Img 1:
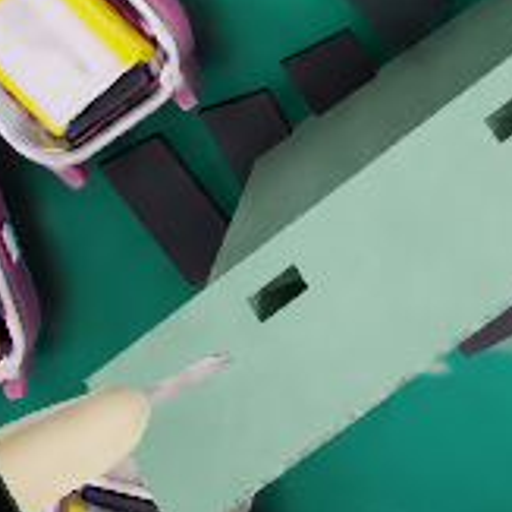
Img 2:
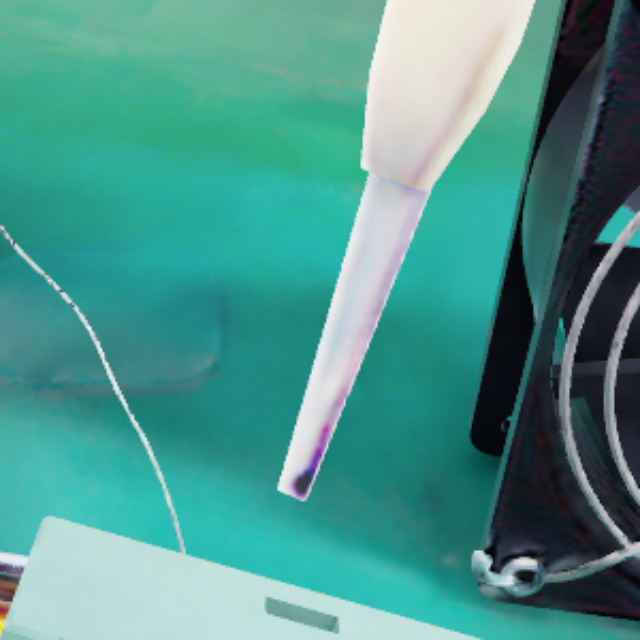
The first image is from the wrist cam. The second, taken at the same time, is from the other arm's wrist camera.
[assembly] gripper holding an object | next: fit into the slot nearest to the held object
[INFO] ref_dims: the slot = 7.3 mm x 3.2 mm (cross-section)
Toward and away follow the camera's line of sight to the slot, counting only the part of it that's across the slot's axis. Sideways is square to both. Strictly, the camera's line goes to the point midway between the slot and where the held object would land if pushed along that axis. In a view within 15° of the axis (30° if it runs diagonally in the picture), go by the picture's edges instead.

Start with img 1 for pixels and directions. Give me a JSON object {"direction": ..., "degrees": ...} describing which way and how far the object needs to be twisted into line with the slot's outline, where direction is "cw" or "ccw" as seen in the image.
{"direction": "ccw", "degrees": 16}

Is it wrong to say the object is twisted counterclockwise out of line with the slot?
Yes

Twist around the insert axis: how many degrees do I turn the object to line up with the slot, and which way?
16°, counterclockwise

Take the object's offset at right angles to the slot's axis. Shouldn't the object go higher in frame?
Yes

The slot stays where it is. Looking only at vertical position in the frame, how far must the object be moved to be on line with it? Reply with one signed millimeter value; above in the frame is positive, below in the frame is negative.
+3.9 mm

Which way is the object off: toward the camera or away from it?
Away from the camera, 4.1 mm.

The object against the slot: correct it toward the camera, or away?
toward the camera
